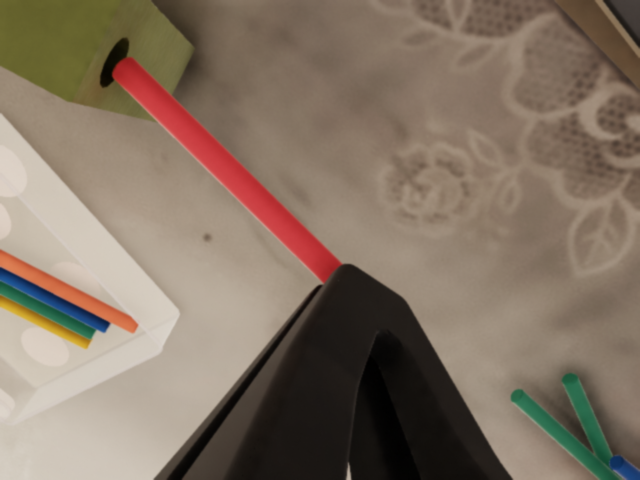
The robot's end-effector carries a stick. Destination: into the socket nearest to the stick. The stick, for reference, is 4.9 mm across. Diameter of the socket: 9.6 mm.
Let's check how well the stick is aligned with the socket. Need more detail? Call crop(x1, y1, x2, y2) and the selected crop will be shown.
crop(60, 0, 310, 250)
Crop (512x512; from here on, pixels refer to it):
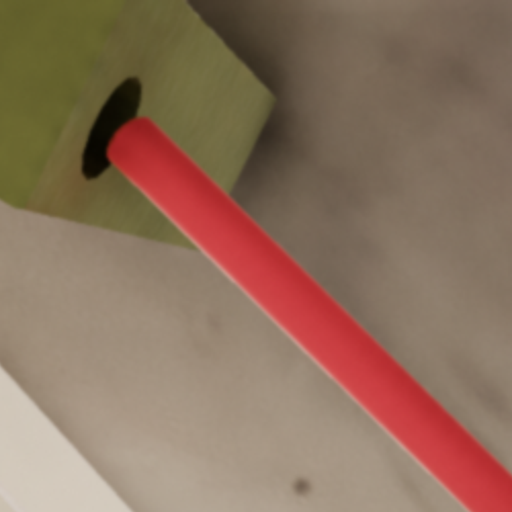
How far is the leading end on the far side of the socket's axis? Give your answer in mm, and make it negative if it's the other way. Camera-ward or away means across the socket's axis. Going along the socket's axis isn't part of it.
-0.4
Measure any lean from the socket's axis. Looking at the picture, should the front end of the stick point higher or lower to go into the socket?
lower
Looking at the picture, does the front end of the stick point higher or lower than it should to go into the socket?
higher
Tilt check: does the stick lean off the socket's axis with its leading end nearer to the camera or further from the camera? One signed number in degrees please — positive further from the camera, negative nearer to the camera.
4
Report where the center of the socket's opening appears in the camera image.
(112, 128)
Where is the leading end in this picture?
(125, 135)
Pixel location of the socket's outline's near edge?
(95, 119)
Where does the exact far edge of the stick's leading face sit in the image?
(134, 140)
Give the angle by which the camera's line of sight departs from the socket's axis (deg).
73°
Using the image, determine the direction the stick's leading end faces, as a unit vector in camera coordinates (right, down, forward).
[-0.71, -0.70, -0.05]
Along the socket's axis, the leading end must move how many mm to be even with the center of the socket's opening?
1.3 mm
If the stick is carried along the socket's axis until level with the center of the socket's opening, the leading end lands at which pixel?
(111, 127)
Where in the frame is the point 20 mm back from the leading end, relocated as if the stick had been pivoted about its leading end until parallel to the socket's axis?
(338, 250)
